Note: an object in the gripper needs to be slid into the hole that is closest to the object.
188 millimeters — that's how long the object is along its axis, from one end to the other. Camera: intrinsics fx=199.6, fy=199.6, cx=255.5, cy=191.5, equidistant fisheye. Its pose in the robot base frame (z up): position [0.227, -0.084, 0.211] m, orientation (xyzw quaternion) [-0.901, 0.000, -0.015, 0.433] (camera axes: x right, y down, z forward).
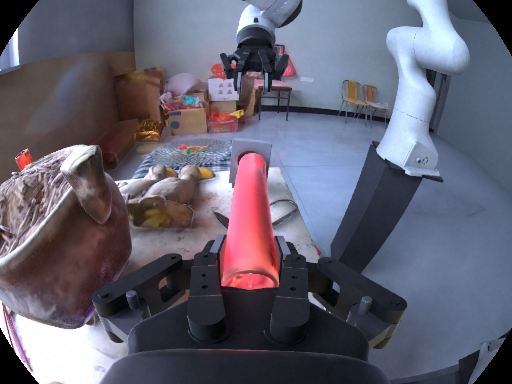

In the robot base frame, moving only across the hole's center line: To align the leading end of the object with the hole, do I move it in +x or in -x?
-x
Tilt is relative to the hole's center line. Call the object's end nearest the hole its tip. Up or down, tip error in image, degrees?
Up 10.9°
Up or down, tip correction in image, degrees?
Down 10.9°
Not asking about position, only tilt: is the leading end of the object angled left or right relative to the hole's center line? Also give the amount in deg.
Left, 0.1 degrees
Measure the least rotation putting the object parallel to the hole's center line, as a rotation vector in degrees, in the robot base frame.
[-11, 0, 0]
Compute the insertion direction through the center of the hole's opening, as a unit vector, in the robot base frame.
[0.01, 0.95, -0.32]
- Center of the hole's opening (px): x=249, y=163
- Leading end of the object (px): x=252, y=165
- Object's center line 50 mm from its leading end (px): x=252, y=181
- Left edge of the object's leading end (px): x=239, y=165
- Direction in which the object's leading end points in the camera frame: [-0.01, -0.51, 0.86]
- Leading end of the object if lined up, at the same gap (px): x=249, y=165
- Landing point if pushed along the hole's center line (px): x=252, y=163
